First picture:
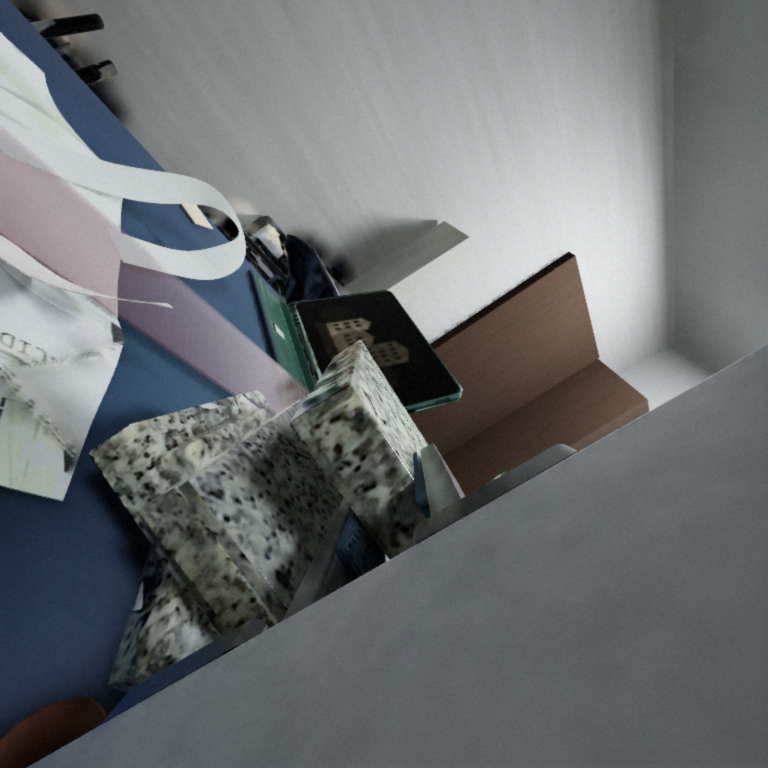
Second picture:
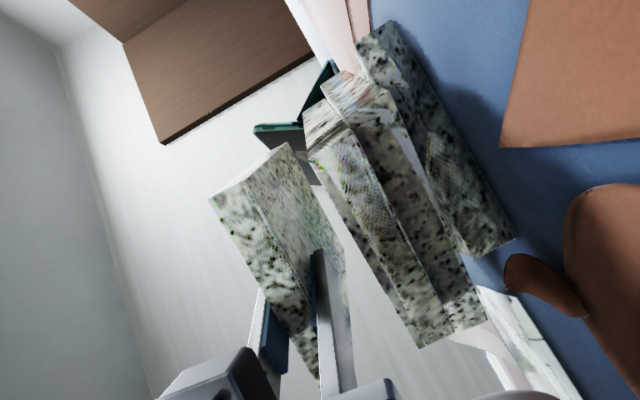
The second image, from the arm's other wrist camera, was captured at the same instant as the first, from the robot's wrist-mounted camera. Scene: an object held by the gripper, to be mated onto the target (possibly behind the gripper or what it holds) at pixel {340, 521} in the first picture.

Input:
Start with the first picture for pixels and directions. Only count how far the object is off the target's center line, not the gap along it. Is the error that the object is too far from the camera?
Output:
Yes
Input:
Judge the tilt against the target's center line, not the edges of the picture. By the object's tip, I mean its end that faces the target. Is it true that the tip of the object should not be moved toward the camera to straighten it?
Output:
Yes
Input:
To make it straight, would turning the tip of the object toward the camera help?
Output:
No
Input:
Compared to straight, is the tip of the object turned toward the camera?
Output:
Yes
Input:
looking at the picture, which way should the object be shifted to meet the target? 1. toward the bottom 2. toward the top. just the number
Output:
1
